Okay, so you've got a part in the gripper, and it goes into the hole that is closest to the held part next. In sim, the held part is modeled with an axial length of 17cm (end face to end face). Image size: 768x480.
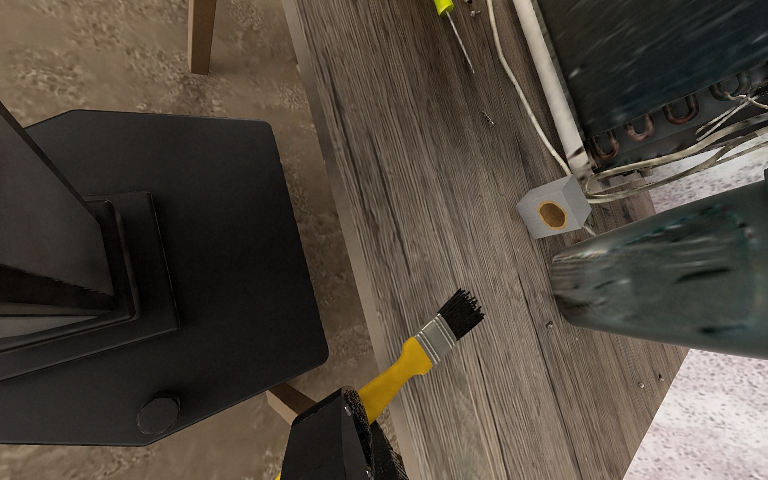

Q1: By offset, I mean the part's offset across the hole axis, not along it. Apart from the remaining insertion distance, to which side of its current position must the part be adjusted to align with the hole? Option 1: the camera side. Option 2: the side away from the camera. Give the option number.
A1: 2
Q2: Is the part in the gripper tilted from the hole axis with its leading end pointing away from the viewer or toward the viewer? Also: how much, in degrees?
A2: toward, 7°
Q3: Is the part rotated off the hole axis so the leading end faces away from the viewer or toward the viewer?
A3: toward
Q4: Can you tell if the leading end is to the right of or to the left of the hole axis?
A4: left
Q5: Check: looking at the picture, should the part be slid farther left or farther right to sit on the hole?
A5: Farther right
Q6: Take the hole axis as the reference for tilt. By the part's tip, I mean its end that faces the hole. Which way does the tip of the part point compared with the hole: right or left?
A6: Right
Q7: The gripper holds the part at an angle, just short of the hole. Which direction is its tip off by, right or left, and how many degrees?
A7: Right, 7 degrees
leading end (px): [472, 302]
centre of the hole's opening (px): [552, 215]
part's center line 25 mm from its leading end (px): [451, 322]
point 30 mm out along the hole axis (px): [543, 227]
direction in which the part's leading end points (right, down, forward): [0.74, -0.51, 0.44]
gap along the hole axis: 176 mm
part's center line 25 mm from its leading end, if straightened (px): [456, 323]
